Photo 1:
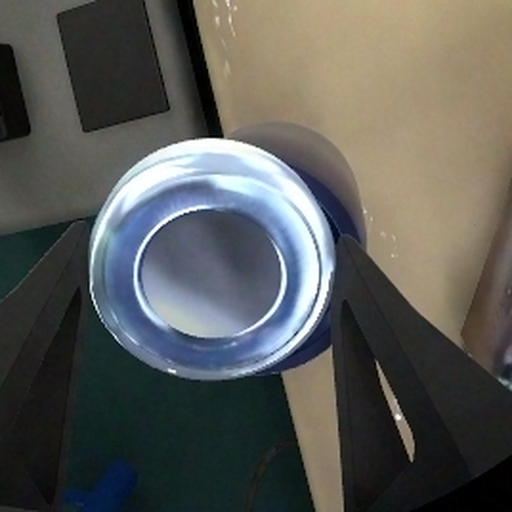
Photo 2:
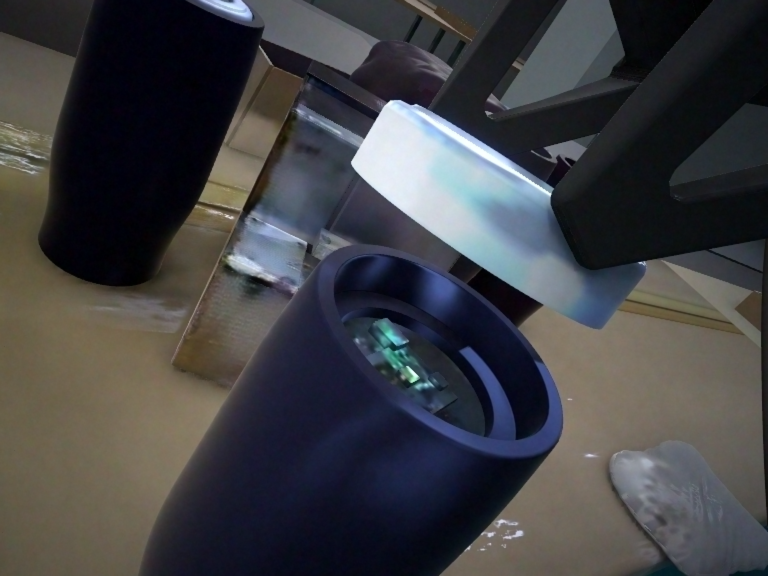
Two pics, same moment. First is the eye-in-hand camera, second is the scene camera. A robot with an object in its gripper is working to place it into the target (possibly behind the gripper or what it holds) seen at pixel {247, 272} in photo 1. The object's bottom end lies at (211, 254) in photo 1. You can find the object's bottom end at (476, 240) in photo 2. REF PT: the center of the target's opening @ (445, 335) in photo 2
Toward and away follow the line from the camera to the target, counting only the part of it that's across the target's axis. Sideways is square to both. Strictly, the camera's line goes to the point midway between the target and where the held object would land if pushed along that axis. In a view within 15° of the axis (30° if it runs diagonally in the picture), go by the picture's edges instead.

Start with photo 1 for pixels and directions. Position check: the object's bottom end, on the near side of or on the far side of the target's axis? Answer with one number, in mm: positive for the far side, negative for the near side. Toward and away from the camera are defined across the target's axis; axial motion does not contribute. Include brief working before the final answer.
Photo 1: leading end at (211, 254), target at (247, 272)
Photo 2: leading end at (476, 240), target at (445, 335)
Let g be the gap along the axis, d the offset away from photo 1's camera, and s the offset to the right in photo 1
s ≈ -11.4 mm
In photo 1 it looks -0.8 mm out along the axis: 0.34 g + 0.94 d + 0.09 s = -0.8
In photo 2 it looks 19.3 mm out along the axis: 0.89 g + 0.11 d + 0.45 s = 19.3
Solving: g = 28.7 mm, d = -10.1 mm
Answer: -10.1
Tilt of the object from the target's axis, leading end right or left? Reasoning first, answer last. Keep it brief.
Leading end at (211, 254)
10 mm back along its center line: (211, 269)
If it were straight, that would be at (203, 265)
The difference has a component of 9.1 px right
At about 4.17 px/mm, that's 9.1 / 4.17 = 2.2 mm
Its tail end leans asin(2.2 / 10) = 13° that way, so its leading end points left
Answer: Left
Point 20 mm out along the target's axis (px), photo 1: (238, 295)
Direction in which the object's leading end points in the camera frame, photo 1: [-0.06, -0.25, 0.97]
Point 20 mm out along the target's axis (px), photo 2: (492, 275)
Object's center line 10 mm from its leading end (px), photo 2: (504, 198)
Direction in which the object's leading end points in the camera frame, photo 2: [-0.53, 0.81, 0.26]
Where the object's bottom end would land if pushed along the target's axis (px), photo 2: (403, 337)
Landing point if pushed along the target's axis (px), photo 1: (229, 227)
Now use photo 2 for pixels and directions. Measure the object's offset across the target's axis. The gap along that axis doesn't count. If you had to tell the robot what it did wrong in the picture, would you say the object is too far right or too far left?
I'd say it's too far left.
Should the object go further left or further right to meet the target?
right
